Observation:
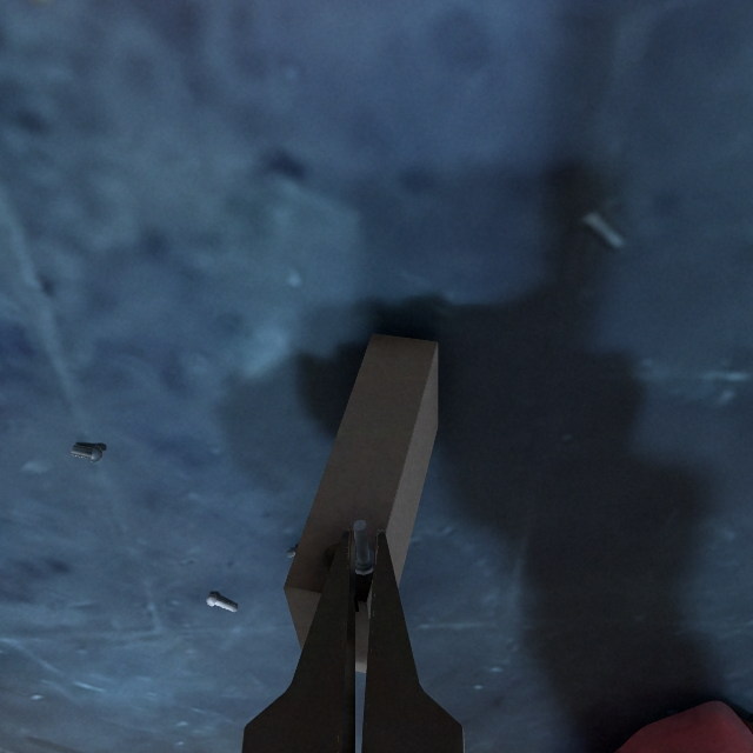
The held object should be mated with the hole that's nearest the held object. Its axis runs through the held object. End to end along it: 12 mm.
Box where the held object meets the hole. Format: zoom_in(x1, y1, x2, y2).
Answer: zoom_in(290, 450, 440, 600)
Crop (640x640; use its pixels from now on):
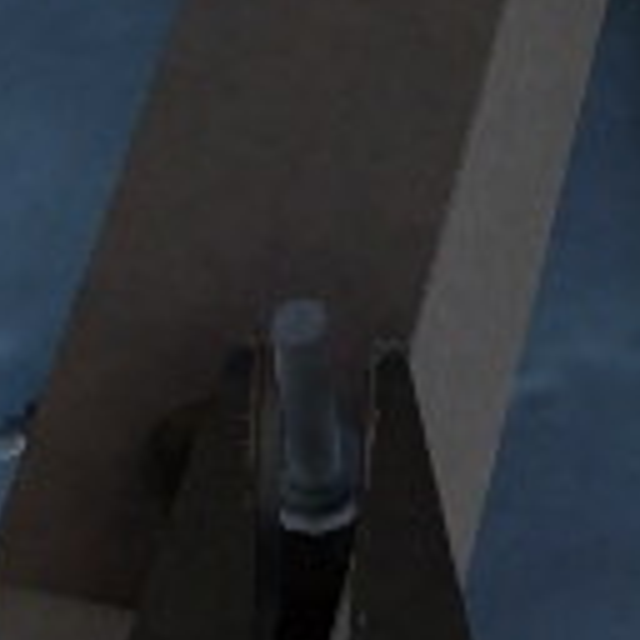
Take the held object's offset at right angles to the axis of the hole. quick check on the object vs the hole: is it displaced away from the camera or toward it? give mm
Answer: toward the camera, 3.0 mm
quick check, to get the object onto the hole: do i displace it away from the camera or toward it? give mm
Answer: away from the camera, 3.0 mm
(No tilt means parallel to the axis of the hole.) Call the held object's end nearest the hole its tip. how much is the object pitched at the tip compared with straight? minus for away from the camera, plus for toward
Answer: +5.9°
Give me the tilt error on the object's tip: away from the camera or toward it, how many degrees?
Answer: Toward the camera, 5.9°
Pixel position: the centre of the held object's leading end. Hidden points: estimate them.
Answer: [319, 502]
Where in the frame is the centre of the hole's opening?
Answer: [211, 462]
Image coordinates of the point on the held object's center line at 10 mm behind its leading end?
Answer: [301, 344]
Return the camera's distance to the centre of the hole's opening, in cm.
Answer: 14.2 cm
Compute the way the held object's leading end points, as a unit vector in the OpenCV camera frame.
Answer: [0.06, 0.75, 0.66]
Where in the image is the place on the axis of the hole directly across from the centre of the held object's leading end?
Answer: [209, 452]
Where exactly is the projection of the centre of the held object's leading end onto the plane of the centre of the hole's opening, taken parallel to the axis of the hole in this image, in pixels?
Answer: [321, 512]
